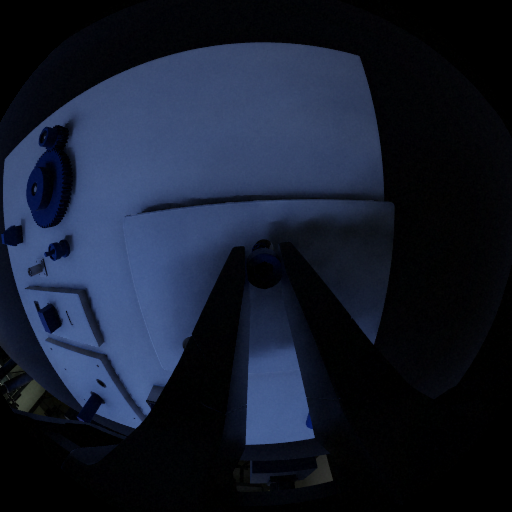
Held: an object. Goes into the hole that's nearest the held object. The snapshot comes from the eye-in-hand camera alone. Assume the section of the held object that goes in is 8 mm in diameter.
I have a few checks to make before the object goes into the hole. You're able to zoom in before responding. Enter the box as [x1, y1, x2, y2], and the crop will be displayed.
[220, 200, 320, 300]
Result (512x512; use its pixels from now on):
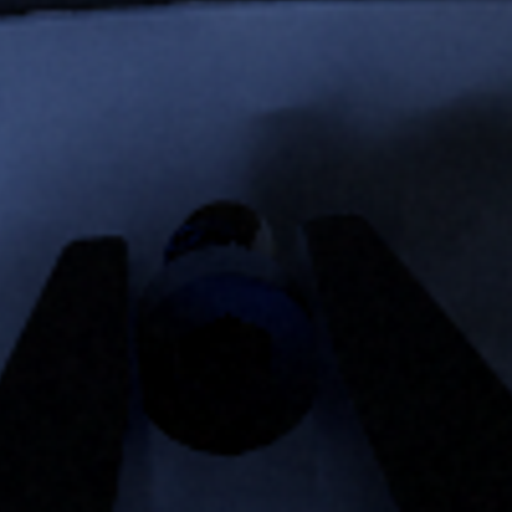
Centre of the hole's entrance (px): [224, 249]
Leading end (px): [207, 258]
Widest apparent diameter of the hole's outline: 97 px
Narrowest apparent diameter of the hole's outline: 93 px
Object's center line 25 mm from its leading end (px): [225, 351]
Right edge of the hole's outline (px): [273, 249]
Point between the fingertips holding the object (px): [200, 273]
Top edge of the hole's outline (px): [225, 201]
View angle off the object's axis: 15 deg
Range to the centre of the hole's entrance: 9.5 cm
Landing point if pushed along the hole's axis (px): [206, 252]
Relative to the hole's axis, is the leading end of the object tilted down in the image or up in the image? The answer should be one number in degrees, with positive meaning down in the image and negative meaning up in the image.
-2
